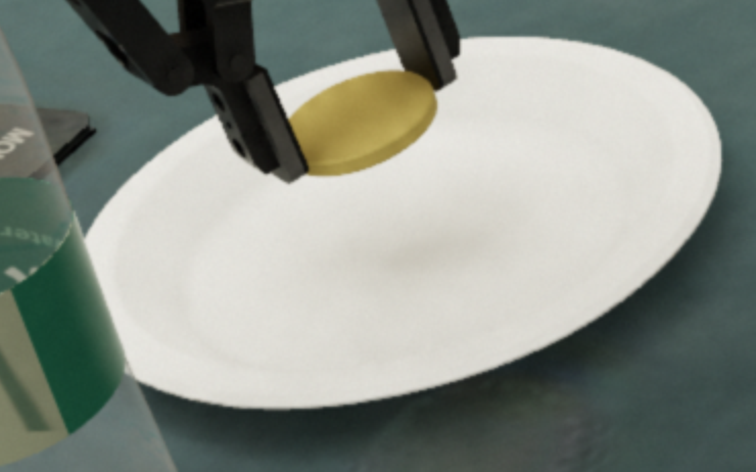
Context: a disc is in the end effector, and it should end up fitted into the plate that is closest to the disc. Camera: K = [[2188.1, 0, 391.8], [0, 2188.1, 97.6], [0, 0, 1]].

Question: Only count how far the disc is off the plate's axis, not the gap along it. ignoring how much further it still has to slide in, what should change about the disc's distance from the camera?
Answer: make it farther
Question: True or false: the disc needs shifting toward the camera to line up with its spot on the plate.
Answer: False
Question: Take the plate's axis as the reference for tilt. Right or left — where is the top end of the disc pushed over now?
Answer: It is pushed over to the left.
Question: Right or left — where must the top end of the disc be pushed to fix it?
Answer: It must be pushed to the right.
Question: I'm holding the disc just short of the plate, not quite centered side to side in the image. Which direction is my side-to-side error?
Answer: Leftward.
